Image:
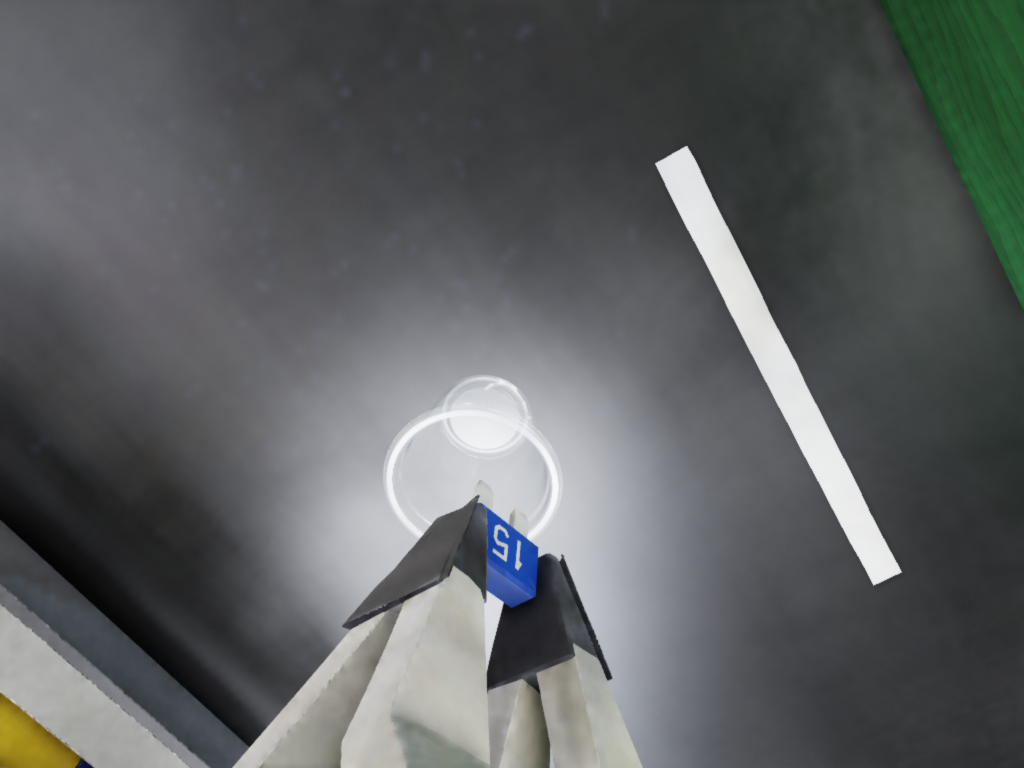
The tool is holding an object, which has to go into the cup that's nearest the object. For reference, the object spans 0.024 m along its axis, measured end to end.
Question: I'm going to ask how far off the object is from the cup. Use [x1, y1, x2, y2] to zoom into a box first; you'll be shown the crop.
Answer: [260, 250, 660, 650]
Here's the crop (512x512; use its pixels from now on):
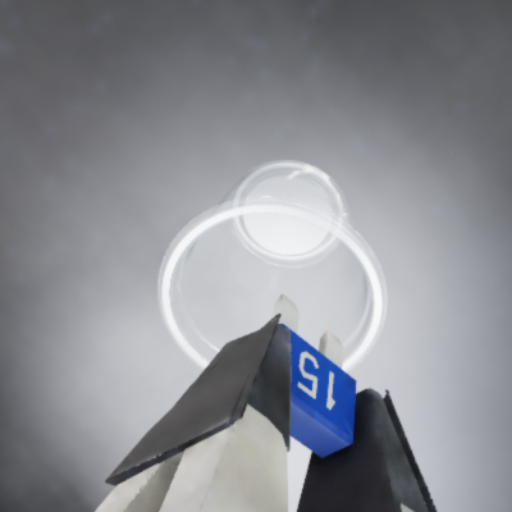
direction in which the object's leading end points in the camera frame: [0.08, -0.62, 0.78]

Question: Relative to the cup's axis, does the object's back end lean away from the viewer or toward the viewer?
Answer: away

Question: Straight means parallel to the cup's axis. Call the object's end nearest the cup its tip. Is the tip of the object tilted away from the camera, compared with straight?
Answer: No
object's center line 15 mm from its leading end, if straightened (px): (305, 367)
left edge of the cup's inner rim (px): (172, 288)
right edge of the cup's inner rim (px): (370, 317)
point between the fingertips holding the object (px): (301, 370)
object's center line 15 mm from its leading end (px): (303, 381)
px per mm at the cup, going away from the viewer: 4.4
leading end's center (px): (310, 316)
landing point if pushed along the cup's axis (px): (312, 306)

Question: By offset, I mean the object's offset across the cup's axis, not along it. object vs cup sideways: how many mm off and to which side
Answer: 7.7 mm, right

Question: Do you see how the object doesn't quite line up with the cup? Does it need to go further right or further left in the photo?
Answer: It needs to go further left.
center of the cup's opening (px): (271, 303)
